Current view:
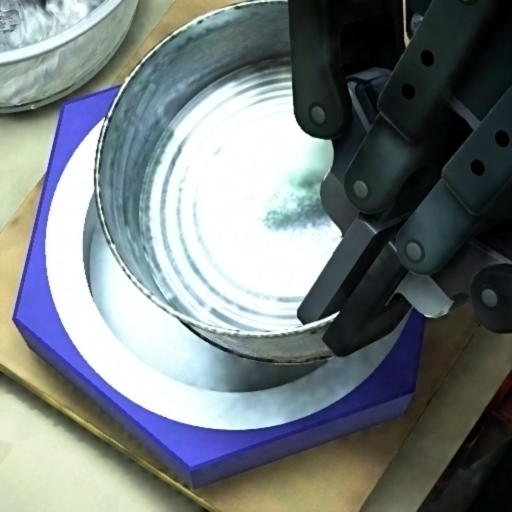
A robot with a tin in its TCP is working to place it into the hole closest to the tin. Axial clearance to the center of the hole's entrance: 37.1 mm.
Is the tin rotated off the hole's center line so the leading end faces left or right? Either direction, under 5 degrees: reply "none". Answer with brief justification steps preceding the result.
Leading end at (292, 206)
30 mm back along its center line: (268, 170)
If it were straight, that would be at (296, 168)
The difference has a component of 27.3 px left
At about 4.13 px/mm, that's 27.3 / 4.13 = 6.6 mm
Its back end leans asin(6.6 / 30) = 13° that way, so its leading end points right
Answer: Right
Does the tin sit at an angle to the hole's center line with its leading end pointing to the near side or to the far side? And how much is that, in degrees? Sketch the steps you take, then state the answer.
Leading end at (292, 206)
30 mm back along its center line: (268, 170)
If it were straight, that would be at (296, 168)
The difference has a component of 2.1 px to the near side
At about 3.9 px/mm, that's 2.1 / 3.9 = 0.5 mm
Its back end leans asin(0.5 / 30) = 1° that way, so its leading end points to the far side
Answer: 1 degree to the far side
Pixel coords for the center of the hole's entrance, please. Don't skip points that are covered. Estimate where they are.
(233, 243)
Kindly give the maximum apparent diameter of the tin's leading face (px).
322
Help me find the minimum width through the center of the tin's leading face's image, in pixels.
302
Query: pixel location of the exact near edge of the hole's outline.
(227, 393)
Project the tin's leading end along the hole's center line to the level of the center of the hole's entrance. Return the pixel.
(288, 247)
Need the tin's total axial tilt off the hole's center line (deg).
13
